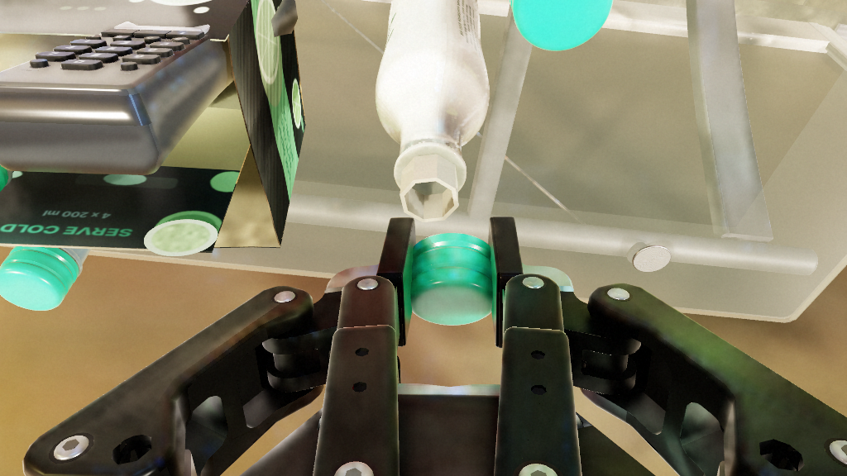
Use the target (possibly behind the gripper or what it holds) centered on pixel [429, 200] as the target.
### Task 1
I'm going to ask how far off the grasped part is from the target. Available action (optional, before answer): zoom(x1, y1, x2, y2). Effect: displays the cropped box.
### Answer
zoom(350, 100, 580, 330)
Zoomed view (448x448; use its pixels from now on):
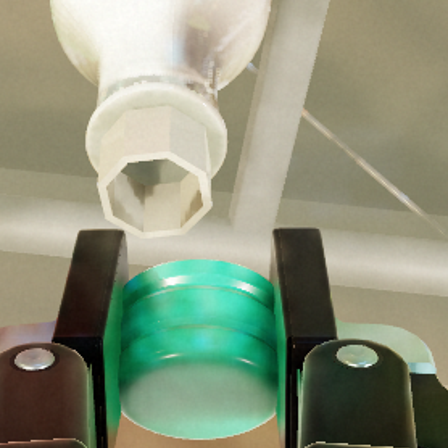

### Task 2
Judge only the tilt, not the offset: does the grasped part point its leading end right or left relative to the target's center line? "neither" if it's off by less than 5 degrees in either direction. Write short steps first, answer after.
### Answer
Leading end at [198, 307]
10 mm back along its center line: [198, 363]
If it were straight, that would be at [199, 356]
The difference has a component of 0.3 px left
At about 6.81 px/mm, that's 0.3 / 6.81 = 0.0 mm
Its tail end leans asin(0.0 / 10) = 0° that way
Final answer: neither

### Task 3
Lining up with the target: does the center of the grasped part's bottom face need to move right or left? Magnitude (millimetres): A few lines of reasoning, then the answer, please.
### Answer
Leading end at [198, 307], target at [154, 196]
Gap along the axis ≈ 30.1 mm
Pushed straight on, it lands at [196, 182]
Its miss has a component of 41.8 px right
Scale that way ≈ 5.76 px/mm
Offset = 41.8 / 5.76 = 7.3 mm
Final answer: left, 7.3 mm

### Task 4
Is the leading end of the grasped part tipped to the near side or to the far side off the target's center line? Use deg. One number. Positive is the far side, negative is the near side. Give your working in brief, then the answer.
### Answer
If it were straight, the grasped part would be seen about 46° from end-on
It's seen about 55° from end-on
Its tail end leans 55 - 46 = 9° to the far side, so its leading end points to the near side
Final answer: -9

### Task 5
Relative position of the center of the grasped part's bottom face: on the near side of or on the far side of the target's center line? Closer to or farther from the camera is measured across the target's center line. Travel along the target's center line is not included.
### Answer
near side

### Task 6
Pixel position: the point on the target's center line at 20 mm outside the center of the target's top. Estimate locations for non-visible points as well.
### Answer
[152, 276]

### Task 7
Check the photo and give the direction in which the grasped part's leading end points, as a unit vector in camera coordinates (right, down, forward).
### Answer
[0.03, -0.80, 0.60]
